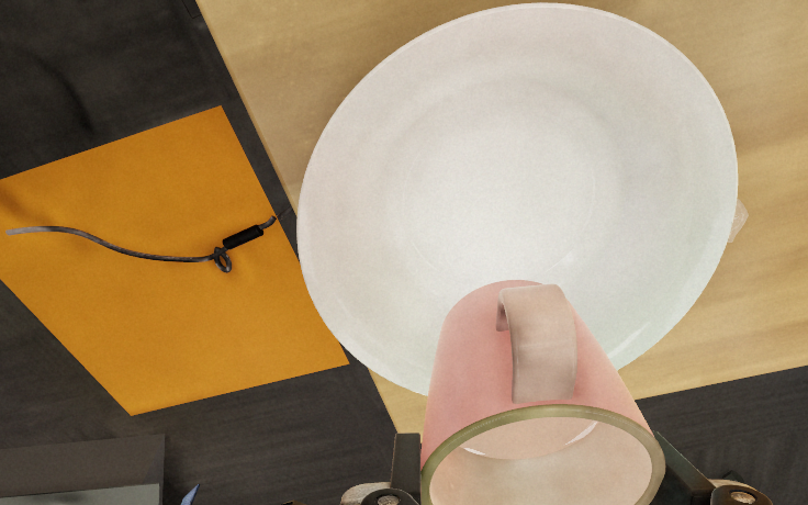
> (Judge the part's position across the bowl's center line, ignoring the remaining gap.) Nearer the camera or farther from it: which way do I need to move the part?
Nearer the camera.
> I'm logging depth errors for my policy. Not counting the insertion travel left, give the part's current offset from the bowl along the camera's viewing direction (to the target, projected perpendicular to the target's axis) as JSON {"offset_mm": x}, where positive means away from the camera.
{"offset_mm": 17.2}
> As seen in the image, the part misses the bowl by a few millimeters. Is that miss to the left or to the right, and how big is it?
To the left, 9.3 mm
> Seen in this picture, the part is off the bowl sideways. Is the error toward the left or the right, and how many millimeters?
Toward the left, 9.3 mm
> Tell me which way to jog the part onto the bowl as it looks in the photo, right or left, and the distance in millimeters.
Right, 9.3 millimeters
